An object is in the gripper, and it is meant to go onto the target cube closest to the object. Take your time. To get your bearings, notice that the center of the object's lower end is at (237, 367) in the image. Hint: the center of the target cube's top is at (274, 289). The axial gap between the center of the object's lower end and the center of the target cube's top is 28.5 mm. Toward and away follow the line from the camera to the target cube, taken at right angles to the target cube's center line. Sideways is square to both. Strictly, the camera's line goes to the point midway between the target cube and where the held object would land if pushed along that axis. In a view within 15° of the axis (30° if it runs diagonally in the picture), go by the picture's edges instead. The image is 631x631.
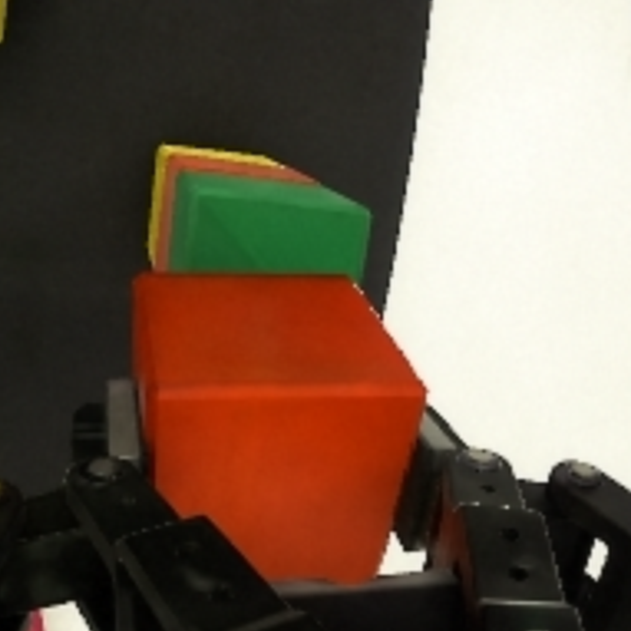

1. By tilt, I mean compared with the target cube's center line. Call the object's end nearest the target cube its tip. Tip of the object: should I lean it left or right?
Left.
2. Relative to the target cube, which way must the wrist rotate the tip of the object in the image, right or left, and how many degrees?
Left, 5 degrees
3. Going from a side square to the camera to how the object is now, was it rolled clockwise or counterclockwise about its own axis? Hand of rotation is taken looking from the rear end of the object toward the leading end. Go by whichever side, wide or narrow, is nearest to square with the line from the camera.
Clockwise
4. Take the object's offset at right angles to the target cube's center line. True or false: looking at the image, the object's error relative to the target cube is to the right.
False
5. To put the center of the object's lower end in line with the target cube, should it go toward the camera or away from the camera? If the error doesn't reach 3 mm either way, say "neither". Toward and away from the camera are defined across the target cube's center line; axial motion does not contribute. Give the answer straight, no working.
neither
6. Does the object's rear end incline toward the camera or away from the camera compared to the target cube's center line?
Away
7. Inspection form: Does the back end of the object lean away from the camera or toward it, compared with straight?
The back end leans 8° away from the camera.
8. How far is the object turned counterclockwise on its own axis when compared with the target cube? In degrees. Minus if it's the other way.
+5
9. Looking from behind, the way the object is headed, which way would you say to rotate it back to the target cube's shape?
Clockwise.
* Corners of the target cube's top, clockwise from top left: (195, 190), (373, 211), (343, 379), (176, 366)
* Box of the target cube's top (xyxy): [176, 190, 373, 379]
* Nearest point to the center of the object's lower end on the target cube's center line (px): (300, 321)
